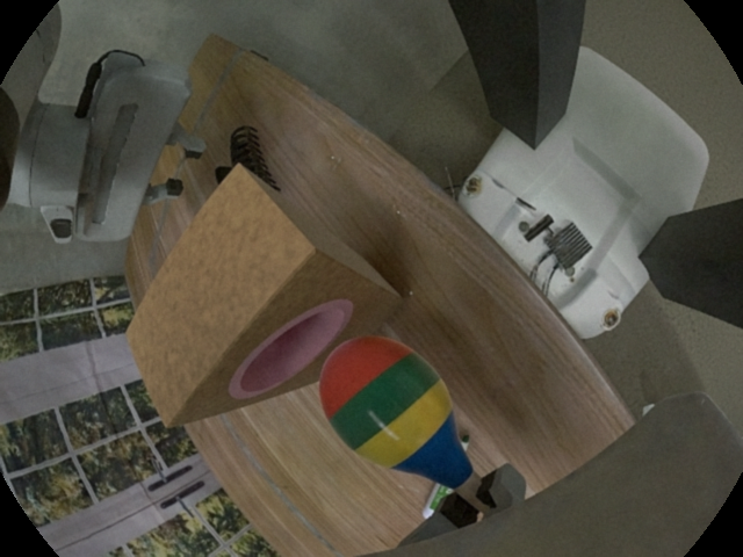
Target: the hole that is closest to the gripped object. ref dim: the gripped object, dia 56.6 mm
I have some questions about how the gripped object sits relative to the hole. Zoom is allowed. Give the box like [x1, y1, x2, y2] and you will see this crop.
[170, 150, 550, 530]
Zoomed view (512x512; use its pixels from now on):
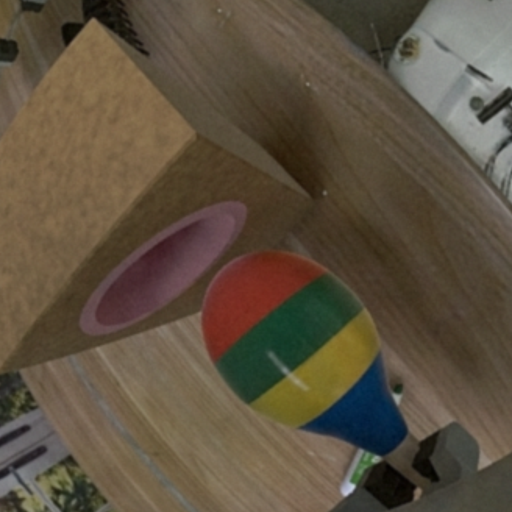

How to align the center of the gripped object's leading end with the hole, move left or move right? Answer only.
Left

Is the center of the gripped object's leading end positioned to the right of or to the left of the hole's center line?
Right

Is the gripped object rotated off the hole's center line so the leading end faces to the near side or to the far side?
Far side

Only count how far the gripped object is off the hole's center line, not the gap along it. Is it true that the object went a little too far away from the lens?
Yes

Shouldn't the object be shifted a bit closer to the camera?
Yes
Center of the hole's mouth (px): (168, 274)
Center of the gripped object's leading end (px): (226, 267)
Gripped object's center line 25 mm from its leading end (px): (269, 316)
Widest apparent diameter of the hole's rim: 171 px
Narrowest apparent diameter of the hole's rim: 51 px
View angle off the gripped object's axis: 74 degrees
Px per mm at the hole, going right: 2.8
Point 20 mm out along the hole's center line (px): (203, 318)
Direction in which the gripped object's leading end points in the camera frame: [-0.66, -0.65, 0.37]
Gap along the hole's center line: 8.6 mm
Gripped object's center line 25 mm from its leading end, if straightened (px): (269, 316)
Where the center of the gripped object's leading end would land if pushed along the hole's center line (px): (212, 251)
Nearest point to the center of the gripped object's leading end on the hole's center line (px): (183, 292)
